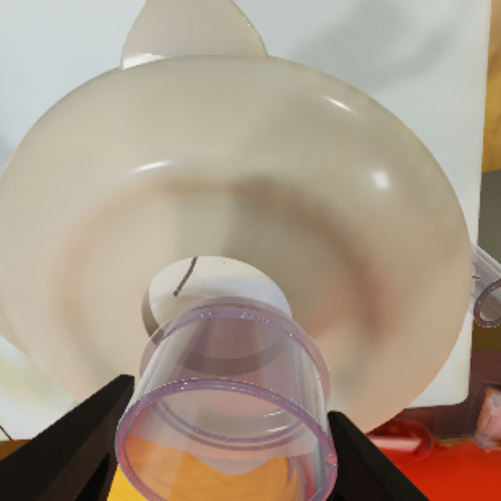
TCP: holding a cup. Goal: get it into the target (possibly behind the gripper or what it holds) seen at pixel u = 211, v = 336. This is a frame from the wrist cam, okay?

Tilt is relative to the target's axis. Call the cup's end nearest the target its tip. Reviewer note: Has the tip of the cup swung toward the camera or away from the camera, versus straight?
The tip has swung 4° away from the camera.
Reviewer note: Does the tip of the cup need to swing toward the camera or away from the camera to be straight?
The tip needs to swing 4° toward the camera.
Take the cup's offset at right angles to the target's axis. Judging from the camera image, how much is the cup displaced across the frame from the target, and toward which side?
7.8 mm toward the right
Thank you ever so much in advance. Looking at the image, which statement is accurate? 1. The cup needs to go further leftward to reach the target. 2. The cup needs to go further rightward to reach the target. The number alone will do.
1
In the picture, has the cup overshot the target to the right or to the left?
It has overshot to the right.
